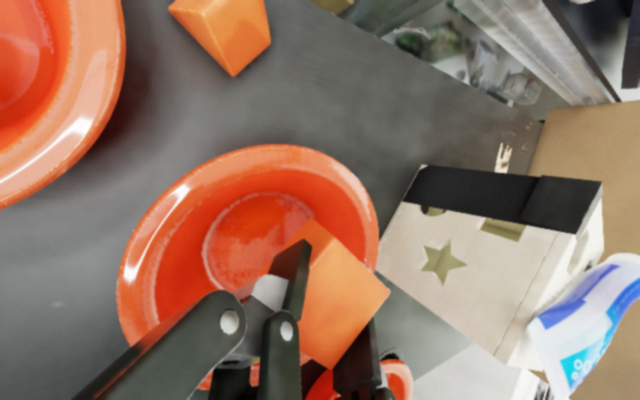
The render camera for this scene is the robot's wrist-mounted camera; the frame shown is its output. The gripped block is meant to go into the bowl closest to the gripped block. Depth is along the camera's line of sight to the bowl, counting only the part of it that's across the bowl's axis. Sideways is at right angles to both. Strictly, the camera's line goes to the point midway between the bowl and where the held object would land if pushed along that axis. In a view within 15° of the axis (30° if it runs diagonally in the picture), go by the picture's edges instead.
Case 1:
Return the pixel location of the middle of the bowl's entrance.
(287, 274)
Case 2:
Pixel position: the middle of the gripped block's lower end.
(309, 265)
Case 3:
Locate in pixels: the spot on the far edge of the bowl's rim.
(332, 328)
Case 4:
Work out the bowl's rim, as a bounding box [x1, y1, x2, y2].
[153, 169, 370, 370]
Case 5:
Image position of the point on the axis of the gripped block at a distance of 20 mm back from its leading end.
(320, 280)
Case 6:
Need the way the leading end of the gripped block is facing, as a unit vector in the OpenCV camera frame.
[-0.36, -0.12, 0.93]
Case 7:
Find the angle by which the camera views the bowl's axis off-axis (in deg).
38
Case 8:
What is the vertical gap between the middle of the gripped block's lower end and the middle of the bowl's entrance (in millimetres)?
13.2
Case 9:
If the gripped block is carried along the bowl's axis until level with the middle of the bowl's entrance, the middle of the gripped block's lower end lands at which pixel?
(301, 256)
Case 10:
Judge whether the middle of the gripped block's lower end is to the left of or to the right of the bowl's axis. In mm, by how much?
14.9 mm right
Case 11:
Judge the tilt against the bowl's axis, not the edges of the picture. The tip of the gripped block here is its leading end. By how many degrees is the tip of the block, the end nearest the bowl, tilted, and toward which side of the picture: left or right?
3° to the right
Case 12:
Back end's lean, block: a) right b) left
b
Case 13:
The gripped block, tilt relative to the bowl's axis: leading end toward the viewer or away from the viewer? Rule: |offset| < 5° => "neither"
Away
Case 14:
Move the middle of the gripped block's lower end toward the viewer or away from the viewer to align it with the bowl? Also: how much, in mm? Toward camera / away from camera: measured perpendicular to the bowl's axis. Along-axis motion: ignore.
4.3 mm away
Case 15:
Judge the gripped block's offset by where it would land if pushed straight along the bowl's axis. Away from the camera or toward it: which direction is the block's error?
Toward the camera.
